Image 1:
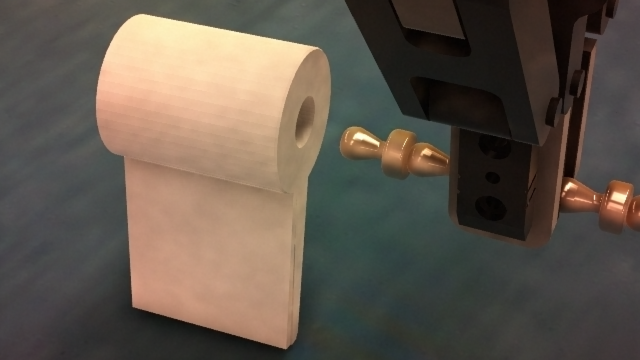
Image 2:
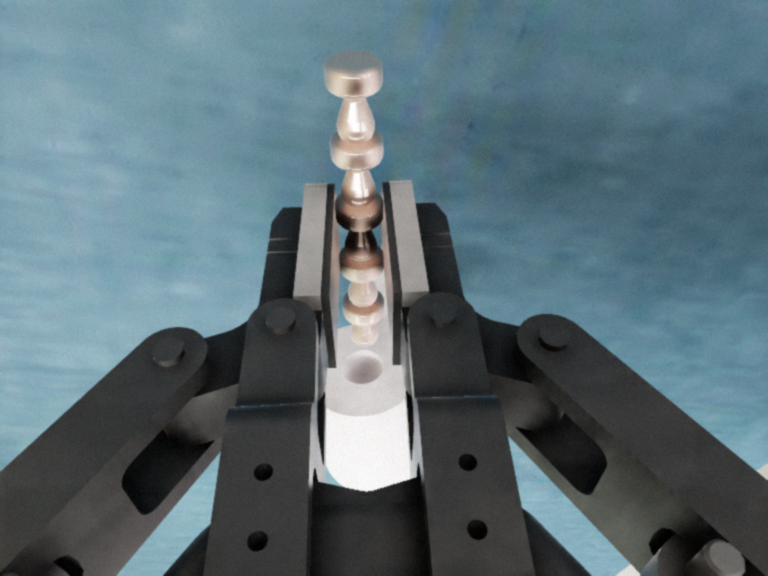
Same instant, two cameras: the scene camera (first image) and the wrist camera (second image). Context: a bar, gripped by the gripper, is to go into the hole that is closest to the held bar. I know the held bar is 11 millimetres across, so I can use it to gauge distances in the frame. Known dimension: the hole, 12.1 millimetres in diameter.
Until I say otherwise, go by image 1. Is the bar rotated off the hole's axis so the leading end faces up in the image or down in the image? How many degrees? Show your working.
Leading end at [343, 140]
50 mm back along its center line: [561, 194]
If it were straight, that would be at [564, 188]
The difference has a component of 6.4 px down in the image
At about 4.72 px/mm, that's 6.4 / 4.72 = 1.4 mm
Its tail end leans asin(1.4 / 50) = 2° that way, so its leading end points up in the image
Answer: 2° up
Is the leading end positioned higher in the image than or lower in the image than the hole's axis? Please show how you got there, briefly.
Leading end at [343, 140], hole at [305, 121]
Gap along the axis ≈ 9.8 mm
Pushed straight in, it lands at [303, 132]
Its miss has a component of 10.8 px down in the image
Scale that way ≈ 4.38 px/mm
Offset = 10.8 / 4.38 = 2.5 mm
Answer: lower
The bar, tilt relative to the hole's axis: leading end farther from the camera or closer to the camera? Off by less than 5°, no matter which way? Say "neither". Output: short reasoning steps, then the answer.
If it were straight, the bar would be seen about 74° from end-on
It's seen about 71° from end-on
Its tail end leans 74 - 71 = 3° closer to the camera, so its leading end points farther from the camera
Answer: neither
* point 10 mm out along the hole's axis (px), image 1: [346, 130]
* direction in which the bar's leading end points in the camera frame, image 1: [-0.91, -0.24, 0.33]
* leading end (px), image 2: [364, 339]
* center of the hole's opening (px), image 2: [362, 366]
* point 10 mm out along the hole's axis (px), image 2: [359, 344]
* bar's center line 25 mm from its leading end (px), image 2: [362, 274]
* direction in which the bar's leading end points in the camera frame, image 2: [0.00, 0.70, 0.71]
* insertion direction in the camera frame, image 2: [0.06, 0.71, 0.71]
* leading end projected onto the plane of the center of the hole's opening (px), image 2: [367, 360]
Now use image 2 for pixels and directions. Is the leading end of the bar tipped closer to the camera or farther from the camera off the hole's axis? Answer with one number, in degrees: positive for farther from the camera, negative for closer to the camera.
1
